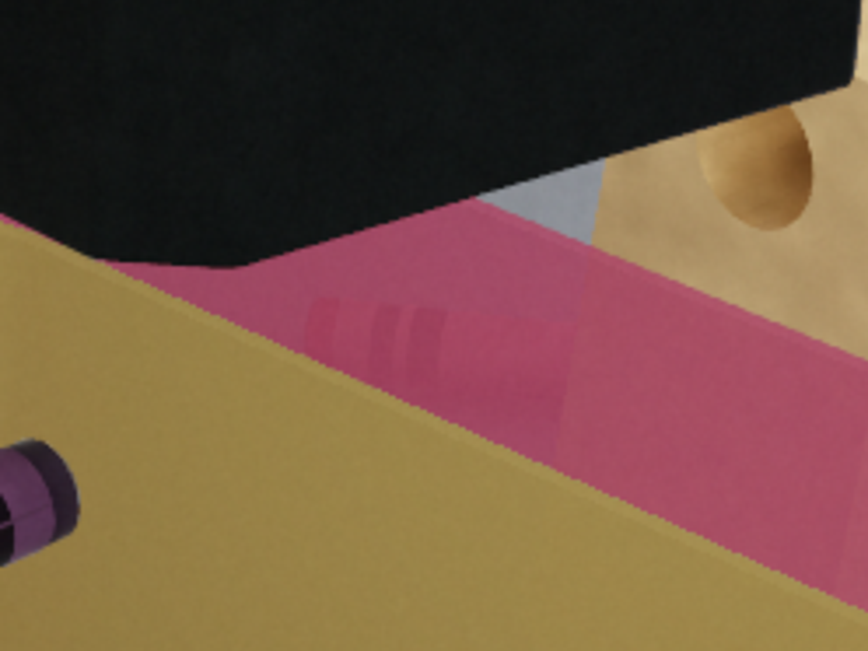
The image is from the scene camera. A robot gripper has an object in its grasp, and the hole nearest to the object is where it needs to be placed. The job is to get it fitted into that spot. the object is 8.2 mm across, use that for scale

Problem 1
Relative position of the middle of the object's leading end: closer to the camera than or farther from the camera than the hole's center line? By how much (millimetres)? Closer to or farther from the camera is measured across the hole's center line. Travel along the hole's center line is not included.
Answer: Farther, 2.1 mm
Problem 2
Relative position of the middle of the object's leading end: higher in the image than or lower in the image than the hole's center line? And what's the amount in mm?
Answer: Lower, 3.7 mm
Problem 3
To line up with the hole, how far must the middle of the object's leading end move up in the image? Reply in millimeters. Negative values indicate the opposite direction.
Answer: 3.7
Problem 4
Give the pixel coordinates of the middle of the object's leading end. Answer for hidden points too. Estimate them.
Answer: (50, 486)
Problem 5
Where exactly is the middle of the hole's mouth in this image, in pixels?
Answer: (754, 153)
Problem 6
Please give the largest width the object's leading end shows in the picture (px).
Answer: 106 px
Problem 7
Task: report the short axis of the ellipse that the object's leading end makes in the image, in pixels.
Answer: 58 px
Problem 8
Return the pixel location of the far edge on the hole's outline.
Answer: (703, 174)
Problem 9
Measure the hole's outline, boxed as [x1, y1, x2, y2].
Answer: [696, 77, 812, 229]
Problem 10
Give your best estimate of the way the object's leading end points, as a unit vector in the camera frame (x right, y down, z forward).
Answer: [0.68, -0.31, 0.66]
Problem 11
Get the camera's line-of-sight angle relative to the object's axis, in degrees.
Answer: 57 degrees
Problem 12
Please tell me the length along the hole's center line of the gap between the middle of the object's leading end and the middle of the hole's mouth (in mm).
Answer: 77.9 mm
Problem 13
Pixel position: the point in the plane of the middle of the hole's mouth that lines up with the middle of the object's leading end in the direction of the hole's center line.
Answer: (754, 201)
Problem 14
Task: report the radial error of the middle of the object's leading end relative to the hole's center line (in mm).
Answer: 4.3 mm
